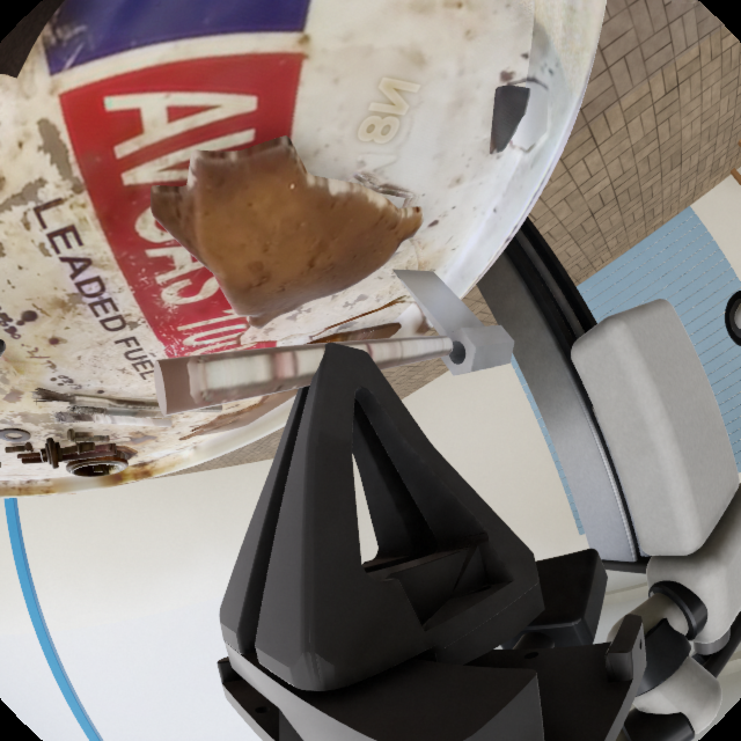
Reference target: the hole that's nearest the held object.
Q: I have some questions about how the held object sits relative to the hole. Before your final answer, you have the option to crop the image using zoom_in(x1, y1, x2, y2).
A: zoom_in(370, 290, 490, 410)
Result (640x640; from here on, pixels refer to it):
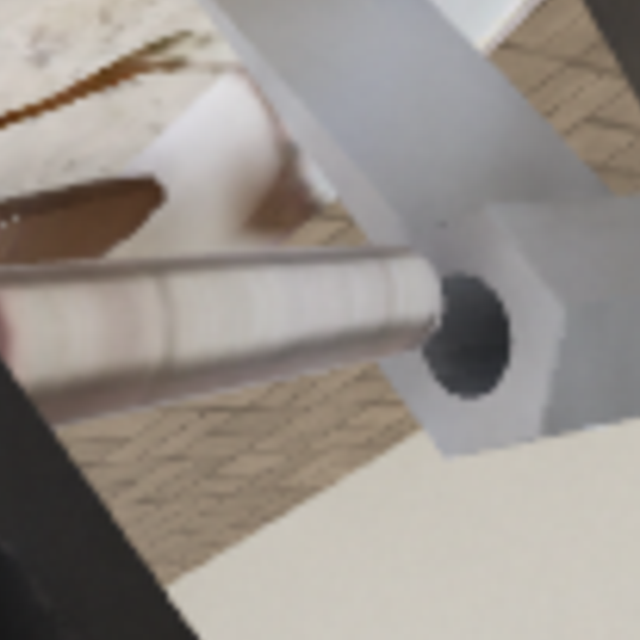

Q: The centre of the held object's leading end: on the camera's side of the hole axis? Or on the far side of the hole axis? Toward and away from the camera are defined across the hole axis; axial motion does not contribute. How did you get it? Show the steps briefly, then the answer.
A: Leading end at (399, 298), hole at (464, 335)
Gap along the axis ≈ 4.5 mm
Pushed straight in, it lands at (439, 293)
Its miss has a component of 18.4 px away from the camera
Scale that way ≈ 9.13 px/mm
Offset = 18.4 / 9.13 = 2.0 mm
Answer: Far side

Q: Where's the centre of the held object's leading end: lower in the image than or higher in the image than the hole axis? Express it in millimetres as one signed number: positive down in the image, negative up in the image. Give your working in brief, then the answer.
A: Leading end at (399, 298), hole at (464, 335)
Gap along the axis ≈ 4.5 mm
Pushed straight in, it lands at (439, 293)
Its miss has a component of 45.7 px up in the image
Scale that way ≈ 12.67 px/mm
Offset = 45.7 / 12.67 = 3.6 mm
Answer: -3.6

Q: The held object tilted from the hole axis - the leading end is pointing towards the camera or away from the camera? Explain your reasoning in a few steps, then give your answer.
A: If it were straight, the held object would be seen about 45° from end-on
It's seen about 32° from end-on
Its rear end leans 45 - 32 = 13° towards the camera, so its leading end points away from the camera
Answer: Away
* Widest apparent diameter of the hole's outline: 126 px
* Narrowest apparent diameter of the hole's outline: 91 px
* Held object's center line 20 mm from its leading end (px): (247, 318)
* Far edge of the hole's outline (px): (418, 341)
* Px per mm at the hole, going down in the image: 12.7
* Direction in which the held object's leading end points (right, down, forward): [0.69, -0.13, 0.71]
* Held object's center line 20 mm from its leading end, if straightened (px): (198, 323)
